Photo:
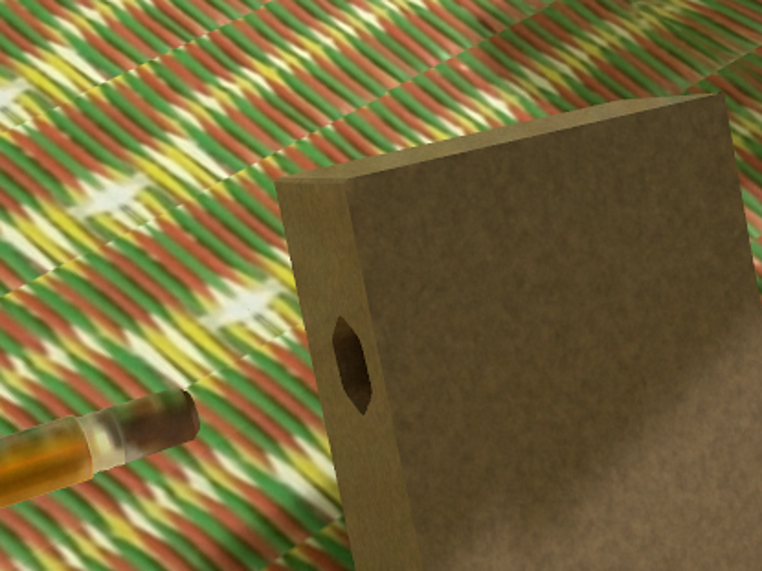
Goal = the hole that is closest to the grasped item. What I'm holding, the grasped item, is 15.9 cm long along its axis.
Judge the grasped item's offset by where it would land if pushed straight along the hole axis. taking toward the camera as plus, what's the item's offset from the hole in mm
+8 mm
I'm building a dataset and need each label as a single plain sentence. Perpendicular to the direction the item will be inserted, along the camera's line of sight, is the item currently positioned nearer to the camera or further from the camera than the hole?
It is positioned nearer to the camera.
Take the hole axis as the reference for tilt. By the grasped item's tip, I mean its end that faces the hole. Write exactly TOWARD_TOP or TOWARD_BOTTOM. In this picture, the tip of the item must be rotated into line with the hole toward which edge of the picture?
TOWARD_BOTTOM
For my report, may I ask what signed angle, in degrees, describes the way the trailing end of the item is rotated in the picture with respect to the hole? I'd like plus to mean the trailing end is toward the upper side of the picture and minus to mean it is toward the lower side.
-3.2°
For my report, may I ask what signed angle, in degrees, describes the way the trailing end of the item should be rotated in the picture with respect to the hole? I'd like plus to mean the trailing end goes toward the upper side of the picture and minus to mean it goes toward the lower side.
+3.2°
